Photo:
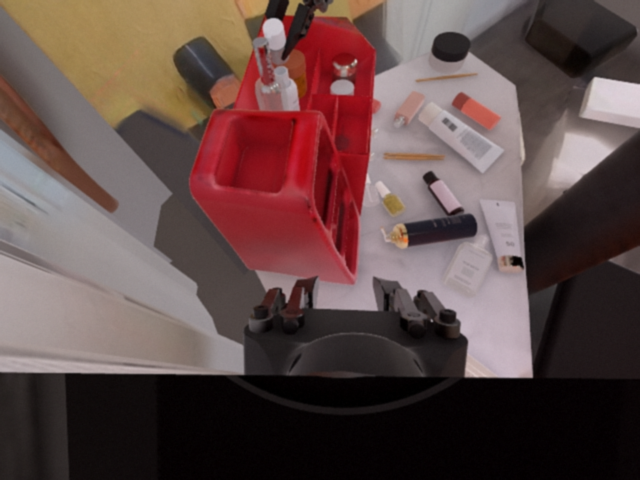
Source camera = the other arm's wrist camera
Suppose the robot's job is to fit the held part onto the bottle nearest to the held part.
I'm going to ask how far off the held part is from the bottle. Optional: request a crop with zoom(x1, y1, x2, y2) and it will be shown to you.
zoom(230, 0, 330, 100)
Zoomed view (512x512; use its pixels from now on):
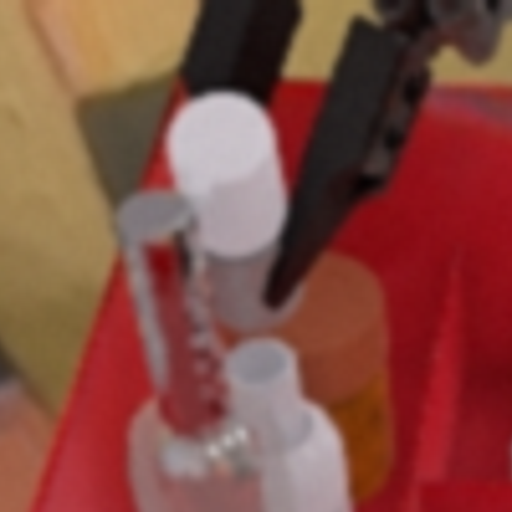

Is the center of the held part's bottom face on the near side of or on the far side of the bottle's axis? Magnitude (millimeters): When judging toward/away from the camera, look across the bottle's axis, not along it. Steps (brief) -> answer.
Bottom at (254, 290), bottle at (257, 363)
Gap along the axis ≈ 21.2 mm
Pushed straight on, it lands at (267, 370)
Its miss has a component of 8.2 px to the near side
Scale that way ≈ 2.47 px/mm
Offset = 8.2 / 2.47 = 3.3 mm
Answer: Near side, 3.3 mm

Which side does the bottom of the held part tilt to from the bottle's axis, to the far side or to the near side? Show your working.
If it were straight, the held part would be seen about 58° from end-on
It's seen about 41° from end-on
Its back end leans 58 - 41 = 17° to the near side, so its bottom points to the far side
Answer: Far side

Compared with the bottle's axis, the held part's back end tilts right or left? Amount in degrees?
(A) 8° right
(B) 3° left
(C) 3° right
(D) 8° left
B
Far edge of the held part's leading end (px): (246, 247)
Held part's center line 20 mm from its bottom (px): (239, 226)
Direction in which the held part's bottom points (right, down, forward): [0.04, 0.16, 0.99]
